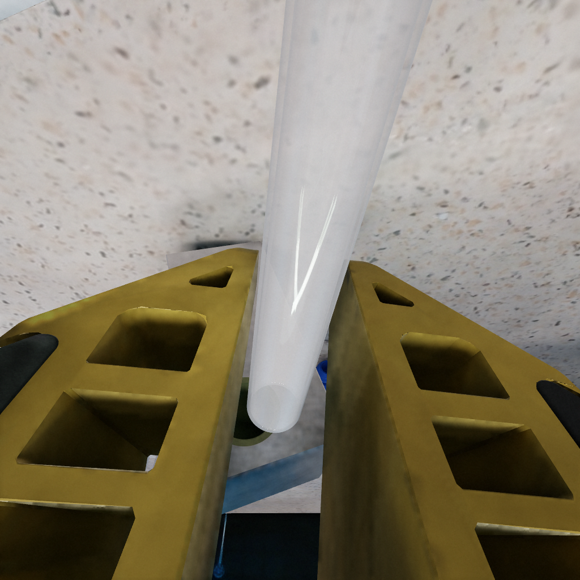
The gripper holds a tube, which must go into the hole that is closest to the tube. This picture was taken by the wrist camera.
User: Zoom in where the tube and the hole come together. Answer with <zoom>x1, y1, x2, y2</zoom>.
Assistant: <zoom>150, 230, 430, 510</zoom>
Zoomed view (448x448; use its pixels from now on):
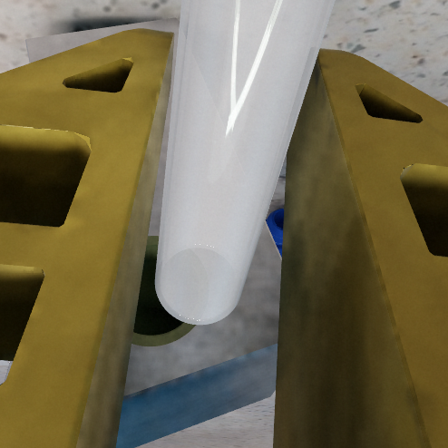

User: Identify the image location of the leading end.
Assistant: [198, 282]

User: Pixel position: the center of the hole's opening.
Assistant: [152, 287]

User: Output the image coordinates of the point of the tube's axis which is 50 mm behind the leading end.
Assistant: [247, 47]

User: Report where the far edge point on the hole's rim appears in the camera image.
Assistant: [159, 244]

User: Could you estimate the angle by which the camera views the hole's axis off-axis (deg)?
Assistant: 22°

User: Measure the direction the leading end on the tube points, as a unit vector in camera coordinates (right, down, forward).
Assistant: [-0.13, 0.72, 0.68]

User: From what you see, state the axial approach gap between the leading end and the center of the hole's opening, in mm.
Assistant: 14.3 mm

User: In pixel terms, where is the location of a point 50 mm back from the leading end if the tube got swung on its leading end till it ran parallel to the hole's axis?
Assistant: [240, 76]

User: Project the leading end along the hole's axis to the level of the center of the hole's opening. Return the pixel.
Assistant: [192, 314]

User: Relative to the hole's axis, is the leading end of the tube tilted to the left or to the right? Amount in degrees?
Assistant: left, 1°

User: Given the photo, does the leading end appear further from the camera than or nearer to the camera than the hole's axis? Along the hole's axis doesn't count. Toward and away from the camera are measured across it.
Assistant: nearer

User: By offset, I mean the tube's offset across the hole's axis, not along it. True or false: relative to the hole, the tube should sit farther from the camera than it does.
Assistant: True

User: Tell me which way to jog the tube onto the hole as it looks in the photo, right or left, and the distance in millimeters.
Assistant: Left, 7.9 millimeters

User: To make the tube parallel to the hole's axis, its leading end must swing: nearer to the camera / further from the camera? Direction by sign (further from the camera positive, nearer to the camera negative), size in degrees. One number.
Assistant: 5

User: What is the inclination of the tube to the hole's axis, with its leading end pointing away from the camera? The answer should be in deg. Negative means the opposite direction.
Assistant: -5

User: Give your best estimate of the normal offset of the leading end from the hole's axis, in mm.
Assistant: 8.9 mm
